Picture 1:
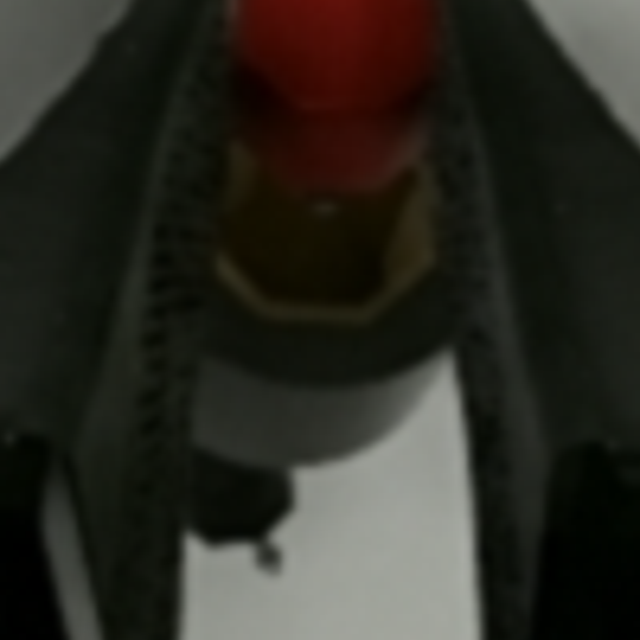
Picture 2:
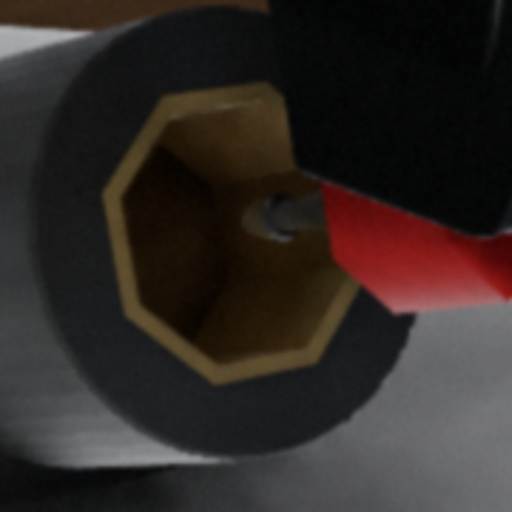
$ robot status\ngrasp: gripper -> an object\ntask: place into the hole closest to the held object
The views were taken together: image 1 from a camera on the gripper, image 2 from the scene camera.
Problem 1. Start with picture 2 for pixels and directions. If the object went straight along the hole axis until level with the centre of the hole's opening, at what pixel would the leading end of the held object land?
(234, 223)

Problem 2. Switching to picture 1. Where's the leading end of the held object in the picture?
(323, 204)

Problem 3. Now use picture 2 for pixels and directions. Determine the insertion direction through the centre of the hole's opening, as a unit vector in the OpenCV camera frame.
[-0.65, 0.05, 0.76]

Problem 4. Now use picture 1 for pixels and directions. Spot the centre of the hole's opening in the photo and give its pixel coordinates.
(315, 206)

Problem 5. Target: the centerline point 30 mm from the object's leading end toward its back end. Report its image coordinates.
(339, 47)

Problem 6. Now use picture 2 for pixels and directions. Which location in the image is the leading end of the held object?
(249, 221)

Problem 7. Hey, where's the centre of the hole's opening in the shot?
(240, 232)

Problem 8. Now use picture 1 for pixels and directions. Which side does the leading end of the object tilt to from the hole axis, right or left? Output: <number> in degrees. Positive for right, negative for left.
5.7

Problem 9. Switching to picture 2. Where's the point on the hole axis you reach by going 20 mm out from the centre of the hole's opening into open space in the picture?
(375, 211)

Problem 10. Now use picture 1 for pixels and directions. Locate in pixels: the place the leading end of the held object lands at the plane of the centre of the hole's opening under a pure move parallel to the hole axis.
(319, 214)

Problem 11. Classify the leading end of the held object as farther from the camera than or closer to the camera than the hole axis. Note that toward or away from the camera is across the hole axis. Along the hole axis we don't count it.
closer

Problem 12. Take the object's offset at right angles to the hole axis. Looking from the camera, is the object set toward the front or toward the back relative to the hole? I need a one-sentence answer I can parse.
It is set toward the front.

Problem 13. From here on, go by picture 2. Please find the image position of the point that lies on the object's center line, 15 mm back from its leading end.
(366, 204)

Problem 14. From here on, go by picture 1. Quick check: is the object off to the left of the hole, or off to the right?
It's off to the right.

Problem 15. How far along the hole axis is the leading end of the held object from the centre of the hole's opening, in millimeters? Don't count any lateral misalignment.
2.4 mm
